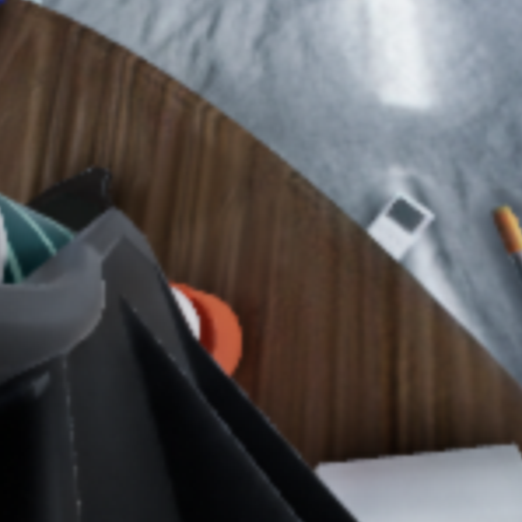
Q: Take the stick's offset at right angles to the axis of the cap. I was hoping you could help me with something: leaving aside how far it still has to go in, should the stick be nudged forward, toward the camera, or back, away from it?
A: forward

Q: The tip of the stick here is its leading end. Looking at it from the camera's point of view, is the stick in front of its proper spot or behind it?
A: behind

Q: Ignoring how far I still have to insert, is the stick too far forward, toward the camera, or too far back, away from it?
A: It's too far back.
